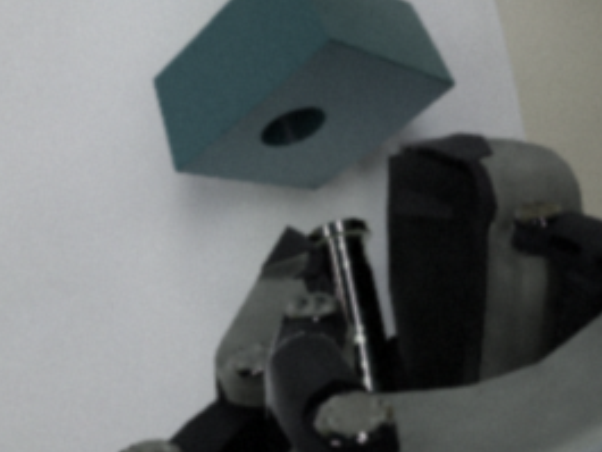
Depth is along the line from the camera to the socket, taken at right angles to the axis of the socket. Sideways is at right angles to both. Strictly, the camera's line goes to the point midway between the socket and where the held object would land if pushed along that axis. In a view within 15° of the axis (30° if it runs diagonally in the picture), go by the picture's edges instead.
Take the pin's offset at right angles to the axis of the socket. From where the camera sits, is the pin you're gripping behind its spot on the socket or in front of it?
In front
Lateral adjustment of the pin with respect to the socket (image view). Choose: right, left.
Left
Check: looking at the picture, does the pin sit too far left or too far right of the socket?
Too far right
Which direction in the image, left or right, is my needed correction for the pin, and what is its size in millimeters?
Left, 1.6 mm
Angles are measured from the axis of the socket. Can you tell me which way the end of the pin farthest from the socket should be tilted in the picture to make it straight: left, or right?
Right
